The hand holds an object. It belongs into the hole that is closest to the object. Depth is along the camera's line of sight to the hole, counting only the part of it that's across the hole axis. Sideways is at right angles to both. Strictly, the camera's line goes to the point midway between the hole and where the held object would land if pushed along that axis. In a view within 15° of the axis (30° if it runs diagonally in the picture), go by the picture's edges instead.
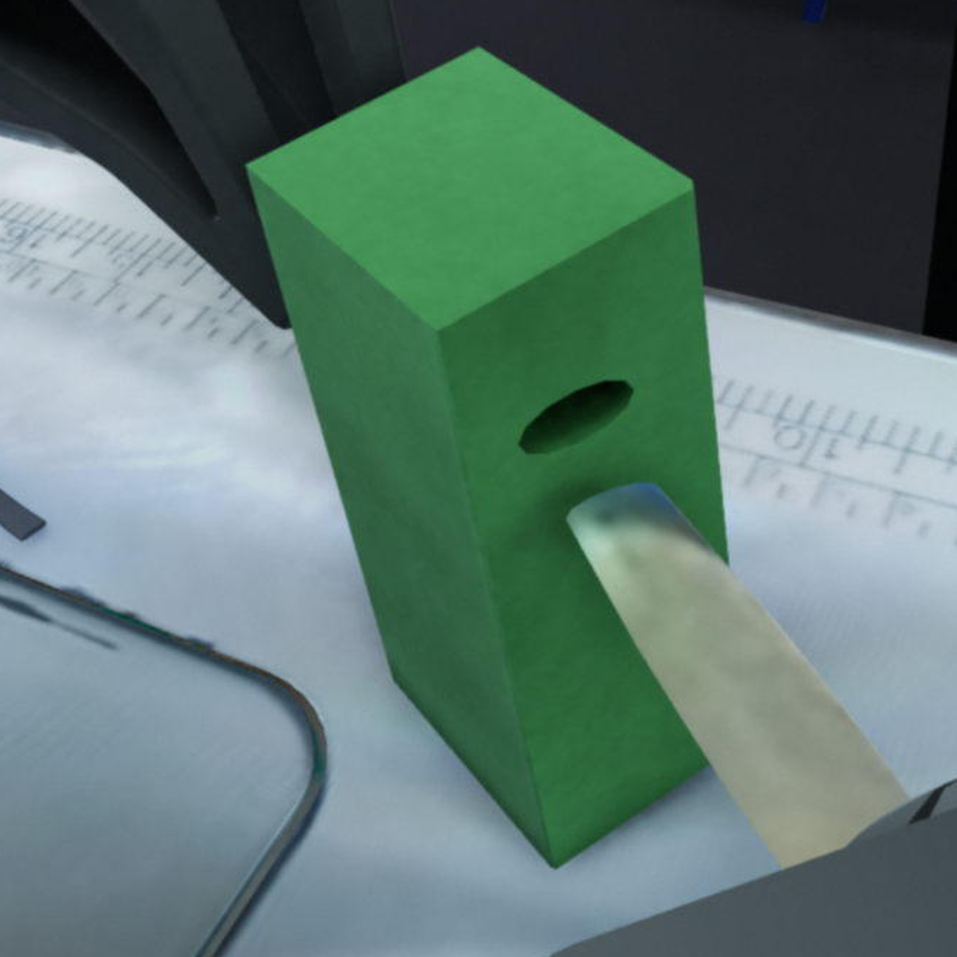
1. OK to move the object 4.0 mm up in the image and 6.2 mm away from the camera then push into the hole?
No. That move goes the wrong way. Tilt the object's rear end 10° up in the image and 6° away from the camera, pivoting on its leading end. Shift the object 4.0 mm up in the image and 6.2 mm towards the camera. Then guide it straight in.
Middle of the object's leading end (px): (613, 503)
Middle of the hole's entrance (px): (577, 417)
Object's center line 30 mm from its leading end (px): (773, 730)
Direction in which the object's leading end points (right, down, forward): [-0.32, -0.53, 0.79]
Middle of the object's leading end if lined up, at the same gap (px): (611, 445)
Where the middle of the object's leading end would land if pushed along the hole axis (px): (579, 473)
